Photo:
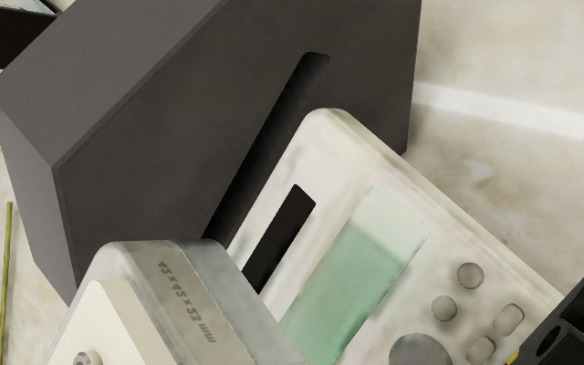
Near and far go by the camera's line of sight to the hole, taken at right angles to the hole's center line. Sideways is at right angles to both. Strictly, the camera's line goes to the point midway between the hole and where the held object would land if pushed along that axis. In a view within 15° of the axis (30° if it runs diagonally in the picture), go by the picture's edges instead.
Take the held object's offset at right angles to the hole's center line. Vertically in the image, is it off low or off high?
Low
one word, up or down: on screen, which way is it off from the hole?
down
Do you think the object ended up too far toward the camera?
Yes
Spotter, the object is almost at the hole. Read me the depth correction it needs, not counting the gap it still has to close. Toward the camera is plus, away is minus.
-3.0 mm
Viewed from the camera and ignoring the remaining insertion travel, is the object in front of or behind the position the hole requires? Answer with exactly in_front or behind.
in_front
